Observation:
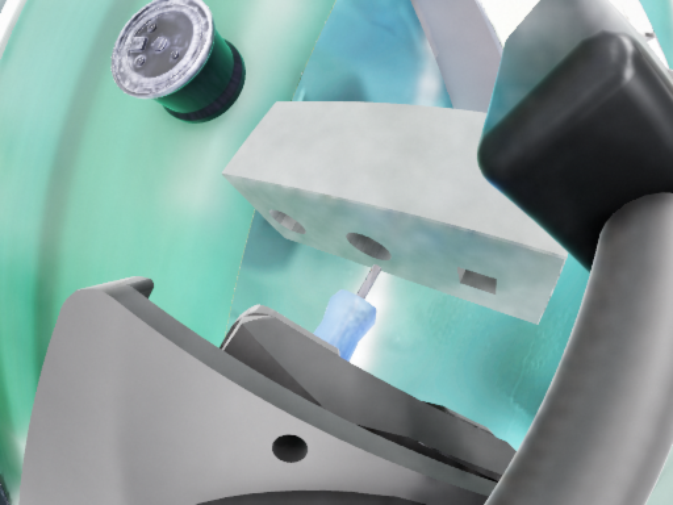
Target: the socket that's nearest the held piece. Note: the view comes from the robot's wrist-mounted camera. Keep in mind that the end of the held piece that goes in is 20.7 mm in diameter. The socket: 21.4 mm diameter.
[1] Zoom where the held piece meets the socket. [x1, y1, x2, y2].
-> [280, 210, 450, 380]
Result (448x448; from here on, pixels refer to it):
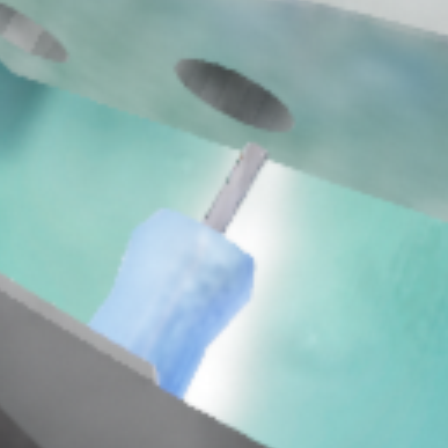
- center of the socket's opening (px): (233,96)
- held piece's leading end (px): (258,149)
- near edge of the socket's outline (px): (242,75)
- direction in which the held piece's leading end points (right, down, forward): [0.50, -0.83, 0.25]
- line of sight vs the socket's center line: 71°
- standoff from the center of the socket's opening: 6 mm
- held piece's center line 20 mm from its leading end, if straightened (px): (199,262)
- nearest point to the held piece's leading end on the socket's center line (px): (216,130)
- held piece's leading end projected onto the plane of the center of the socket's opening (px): (275,114)
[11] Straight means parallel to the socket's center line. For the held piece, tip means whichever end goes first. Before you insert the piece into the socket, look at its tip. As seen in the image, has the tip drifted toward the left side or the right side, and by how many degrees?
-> The right side, 2 degrees
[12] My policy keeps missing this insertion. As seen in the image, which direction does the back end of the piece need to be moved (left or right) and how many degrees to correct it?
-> Right, 2 degrees
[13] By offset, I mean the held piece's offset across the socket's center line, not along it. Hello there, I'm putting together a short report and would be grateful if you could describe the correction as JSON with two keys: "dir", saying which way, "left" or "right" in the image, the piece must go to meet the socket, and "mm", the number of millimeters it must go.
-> {"dir": "left", "mm": 7}
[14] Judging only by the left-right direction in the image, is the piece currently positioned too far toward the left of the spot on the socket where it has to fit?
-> No
